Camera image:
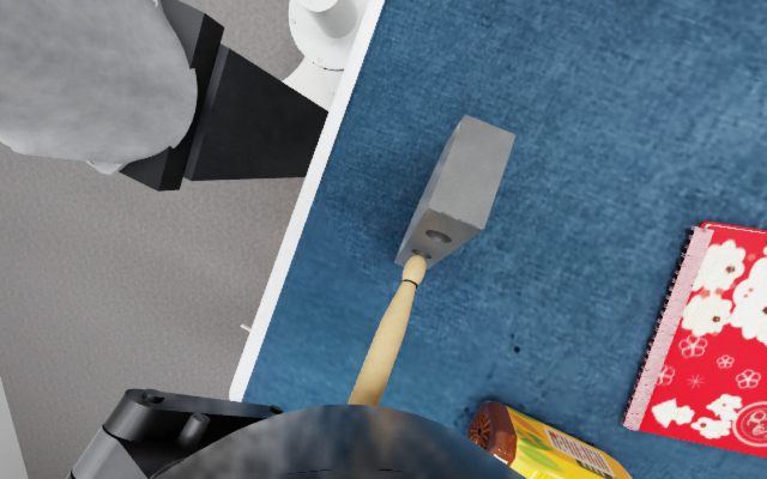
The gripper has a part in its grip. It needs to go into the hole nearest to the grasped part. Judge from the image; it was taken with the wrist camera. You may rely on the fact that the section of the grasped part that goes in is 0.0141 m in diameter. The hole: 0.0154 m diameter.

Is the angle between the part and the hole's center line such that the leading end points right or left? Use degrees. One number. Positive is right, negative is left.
-0.3
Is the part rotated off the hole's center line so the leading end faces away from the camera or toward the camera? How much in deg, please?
away, 14.8 degrees
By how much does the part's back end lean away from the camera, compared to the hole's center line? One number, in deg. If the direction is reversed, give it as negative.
-14.8
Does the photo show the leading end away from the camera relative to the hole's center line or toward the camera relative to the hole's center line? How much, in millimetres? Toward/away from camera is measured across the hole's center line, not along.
Can't tell exactly from this view: probably between 15.0 mm toward and 1.0 mm toward. A closer look or another angle would help.
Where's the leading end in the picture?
(419,256)
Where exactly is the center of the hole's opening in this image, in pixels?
(421,254)
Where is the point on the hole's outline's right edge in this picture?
(431,258)
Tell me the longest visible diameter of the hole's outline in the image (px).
22 px
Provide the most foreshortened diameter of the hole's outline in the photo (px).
6 px
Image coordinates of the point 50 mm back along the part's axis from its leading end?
(393,324)
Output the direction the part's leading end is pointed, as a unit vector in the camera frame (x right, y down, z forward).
[0.37, -0.79, 0.49]
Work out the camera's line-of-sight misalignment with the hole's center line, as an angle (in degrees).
74.9 degrees
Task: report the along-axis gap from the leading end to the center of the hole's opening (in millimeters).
4.7 mm
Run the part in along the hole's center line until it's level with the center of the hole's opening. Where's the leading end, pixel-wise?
(422,250)
